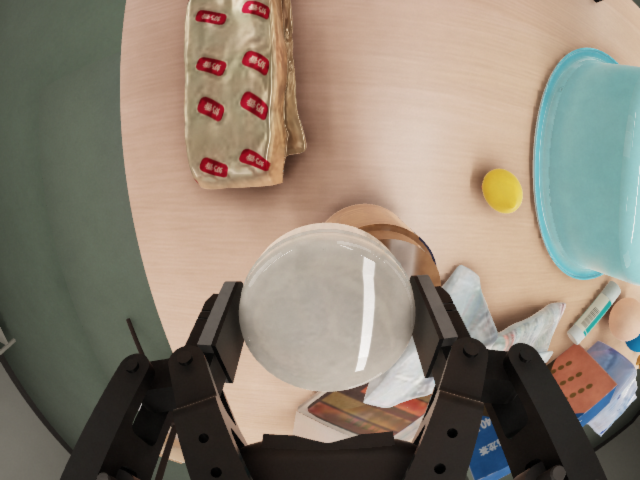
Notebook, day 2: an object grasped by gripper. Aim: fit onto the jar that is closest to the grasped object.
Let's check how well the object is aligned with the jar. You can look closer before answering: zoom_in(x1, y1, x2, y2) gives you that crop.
zoom_in(150, 90, 540, 480)
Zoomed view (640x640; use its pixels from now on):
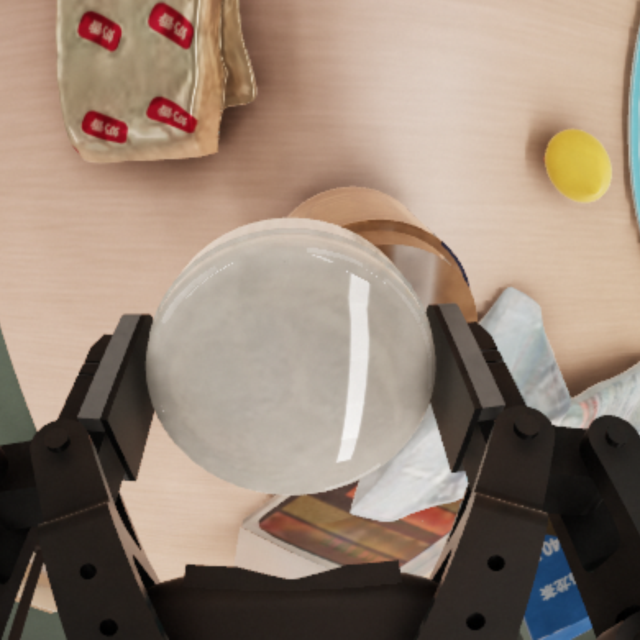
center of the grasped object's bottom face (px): (290, 346)
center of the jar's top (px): (380, 343)
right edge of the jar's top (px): (478, 317)
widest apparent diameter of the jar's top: 207 px
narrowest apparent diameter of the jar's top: 173 px
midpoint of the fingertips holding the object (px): (290, 337)
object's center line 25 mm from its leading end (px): (290, 394)
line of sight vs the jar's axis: 33 degrees
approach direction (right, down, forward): [0.00, -0.32, 0.95]
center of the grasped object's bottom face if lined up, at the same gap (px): (387, 360)
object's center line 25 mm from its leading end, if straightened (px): (293, 403)
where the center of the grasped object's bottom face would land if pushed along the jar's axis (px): (289, 330)
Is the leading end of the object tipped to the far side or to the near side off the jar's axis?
far side
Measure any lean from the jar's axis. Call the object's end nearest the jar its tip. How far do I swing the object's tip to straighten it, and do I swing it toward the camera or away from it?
6°, toward the camera
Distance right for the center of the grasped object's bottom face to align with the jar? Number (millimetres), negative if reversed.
25
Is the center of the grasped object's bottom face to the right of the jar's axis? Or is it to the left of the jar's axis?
left
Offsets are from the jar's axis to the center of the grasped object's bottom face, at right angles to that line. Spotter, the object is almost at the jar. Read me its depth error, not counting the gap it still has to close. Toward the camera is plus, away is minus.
+12 mm
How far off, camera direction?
12 mm too close to the camera.
